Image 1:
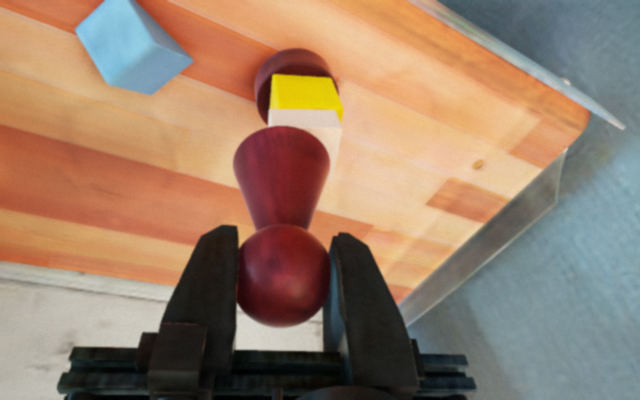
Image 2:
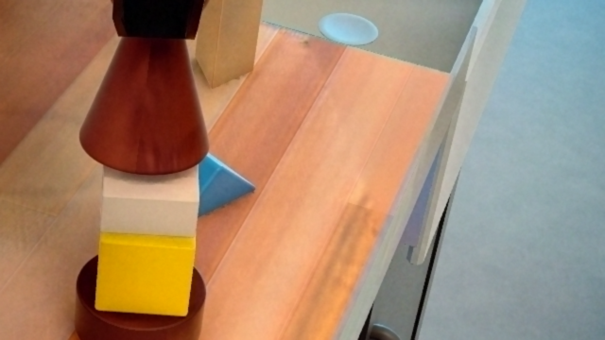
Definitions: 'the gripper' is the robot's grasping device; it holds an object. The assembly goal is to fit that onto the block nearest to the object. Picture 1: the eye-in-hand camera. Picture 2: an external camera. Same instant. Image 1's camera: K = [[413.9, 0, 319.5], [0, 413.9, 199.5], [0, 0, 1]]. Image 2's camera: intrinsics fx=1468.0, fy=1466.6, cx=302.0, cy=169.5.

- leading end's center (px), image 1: (282, 165)
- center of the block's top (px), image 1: (304, 156)
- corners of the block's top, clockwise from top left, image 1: (271, 127), (343, 127), (333, 182), (268, 183)
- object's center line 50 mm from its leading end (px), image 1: (283, 262)
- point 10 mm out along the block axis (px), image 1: (308, 172)
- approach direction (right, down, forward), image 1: [-0.17, -0.69, 0.70]
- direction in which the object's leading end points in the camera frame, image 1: [-0.07, -0.69, 0.72]
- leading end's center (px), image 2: (144, 143)
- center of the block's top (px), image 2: (151, 169)
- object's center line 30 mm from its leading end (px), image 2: (152, 55)
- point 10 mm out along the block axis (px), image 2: (154, 142)
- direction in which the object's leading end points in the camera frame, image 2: [-0.13, 0.86, 0.50]
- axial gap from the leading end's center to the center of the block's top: 2.4 mm
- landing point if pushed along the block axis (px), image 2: (143, 150)
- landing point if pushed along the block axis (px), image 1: (281, 161)
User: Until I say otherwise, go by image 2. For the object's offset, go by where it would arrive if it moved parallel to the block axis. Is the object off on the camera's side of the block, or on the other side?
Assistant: the other side
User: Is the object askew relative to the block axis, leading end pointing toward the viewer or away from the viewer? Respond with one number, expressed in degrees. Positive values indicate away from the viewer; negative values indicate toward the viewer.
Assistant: -5.8
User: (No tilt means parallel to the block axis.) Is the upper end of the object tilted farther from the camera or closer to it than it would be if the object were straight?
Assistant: farther
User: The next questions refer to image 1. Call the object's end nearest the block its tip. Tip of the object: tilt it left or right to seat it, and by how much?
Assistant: Left by 5.6°
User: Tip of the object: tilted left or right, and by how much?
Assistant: Right by 5.6°
